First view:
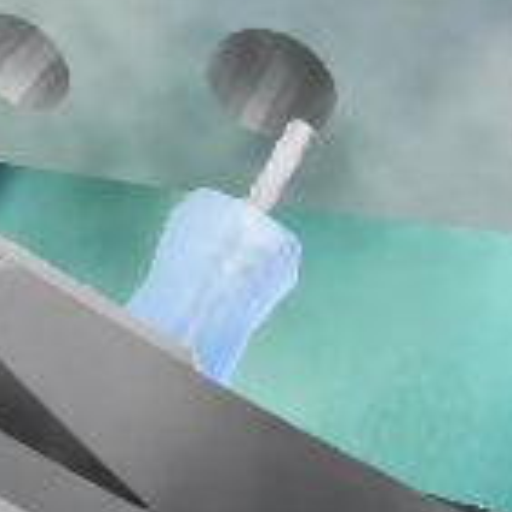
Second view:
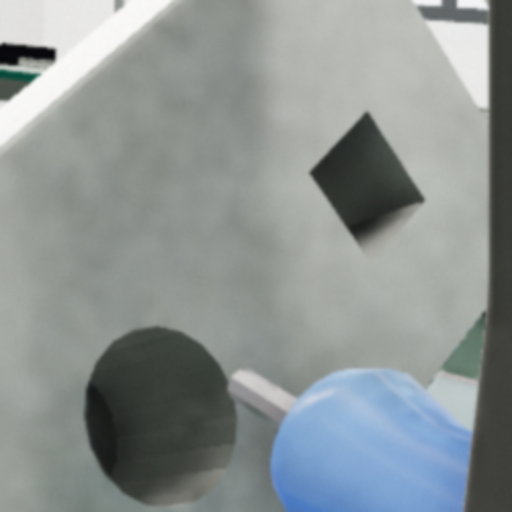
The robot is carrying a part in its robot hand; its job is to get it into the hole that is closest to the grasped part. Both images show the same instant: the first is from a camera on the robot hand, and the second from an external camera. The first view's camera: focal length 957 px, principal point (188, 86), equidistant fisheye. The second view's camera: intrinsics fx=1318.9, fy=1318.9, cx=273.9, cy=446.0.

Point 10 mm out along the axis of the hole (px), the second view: (214, 406)
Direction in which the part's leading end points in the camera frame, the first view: [0.50, -0.83, 0.25]
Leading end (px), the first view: (302, 126)
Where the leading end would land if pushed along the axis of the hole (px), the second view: (208, 391)
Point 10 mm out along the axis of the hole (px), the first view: (248, 125)
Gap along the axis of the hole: 6.4 mm
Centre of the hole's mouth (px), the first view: (270, 85)
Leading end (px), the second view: (240, 384)
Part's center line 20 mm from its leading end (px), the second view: (354, 456)
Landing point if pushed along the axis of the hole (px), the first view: (315, 100)
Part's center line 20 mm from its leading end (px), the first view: (236, 241)
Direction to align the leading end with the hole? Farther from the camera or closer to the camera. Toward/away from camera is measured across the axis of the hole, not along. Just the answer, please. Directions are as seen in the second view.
Closer
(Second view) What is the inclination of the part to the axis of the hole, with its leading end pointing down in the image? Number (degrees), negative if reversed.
-30
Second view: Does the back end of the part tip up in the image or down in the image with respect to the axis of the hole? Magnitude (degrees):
30° down
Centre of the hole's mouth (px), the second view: (164, 416)
